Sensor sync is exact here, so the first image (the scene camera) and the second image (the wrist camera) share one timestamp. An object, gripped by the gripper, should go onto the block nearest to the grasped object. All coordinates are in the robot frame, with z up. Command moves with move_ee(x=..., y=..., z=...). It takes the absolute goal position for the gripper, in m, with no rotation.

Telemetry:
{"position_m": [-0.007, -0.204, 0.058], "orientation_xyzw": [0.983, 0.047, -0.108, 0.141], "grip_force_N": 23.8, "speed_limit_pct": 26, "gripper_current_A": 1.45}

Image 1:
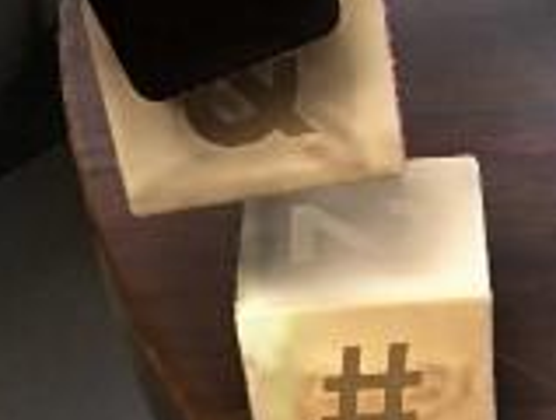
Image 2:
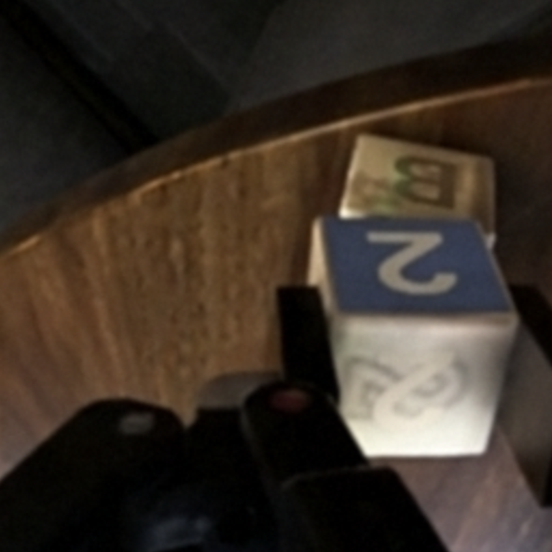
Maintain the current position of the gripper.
move_ee(x=-0.007, y=-0.204, z=0.058)
